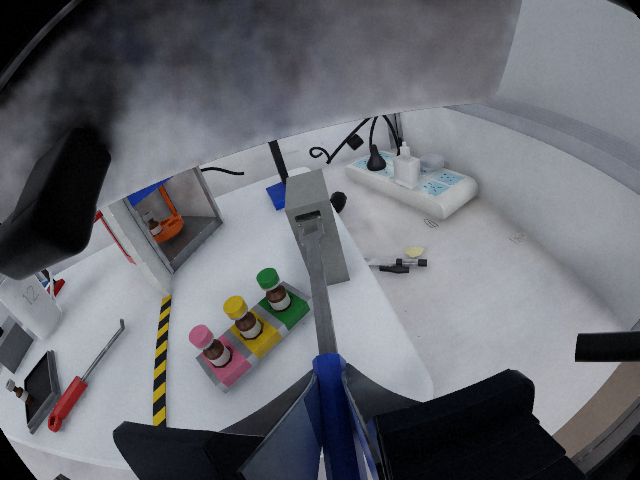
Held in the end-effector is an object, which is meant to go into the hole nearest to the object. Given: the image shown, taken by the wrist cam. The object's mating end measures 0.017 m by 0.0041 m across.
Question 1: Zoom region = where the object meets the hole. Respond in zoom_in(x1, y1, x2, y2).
zoom_in(260, 170, 370, 280)
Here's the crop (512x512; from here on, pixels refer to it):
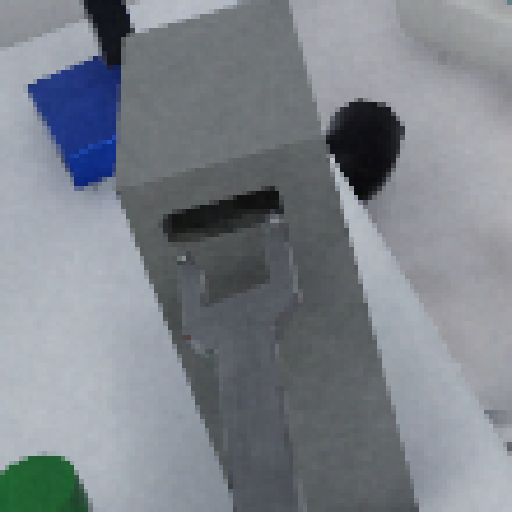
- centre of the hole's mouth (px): [222, 217]
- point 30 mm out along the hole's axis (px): [233, 334]
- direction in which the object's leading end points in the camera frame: [-0.11, -0.65, 0.75]
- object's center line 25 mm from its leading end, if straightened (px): [240, 339]

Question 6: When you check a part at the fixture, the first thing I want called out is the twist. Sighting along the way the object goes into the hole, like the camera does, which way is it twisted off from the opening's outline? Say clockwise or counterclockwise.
counterclockwise

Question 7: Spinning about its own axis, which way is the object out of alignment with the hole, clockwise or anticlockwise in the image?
It's out anticlockwise.
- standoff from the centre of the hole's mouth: 0.0093 m
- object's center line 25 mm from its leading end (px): [245, 352]
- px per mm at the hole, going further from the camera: 5.7
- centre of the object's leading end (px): [229, 236]

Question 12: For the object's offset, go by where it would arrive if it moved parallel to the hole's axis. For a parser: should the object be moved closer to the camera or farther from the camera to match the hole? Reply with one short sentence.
It should be moved farther from the camera.

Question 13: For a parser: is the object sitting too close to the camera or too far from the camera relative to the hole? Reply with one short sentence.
It is too close to the camera.

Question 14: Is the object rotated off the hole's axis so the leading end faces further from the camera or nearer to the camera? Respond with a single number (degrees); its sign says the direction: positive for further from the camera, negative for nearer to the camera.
-5

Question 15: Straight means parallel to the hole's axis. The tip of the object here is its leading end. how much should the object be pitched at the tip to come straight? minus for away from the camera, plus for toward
-5°
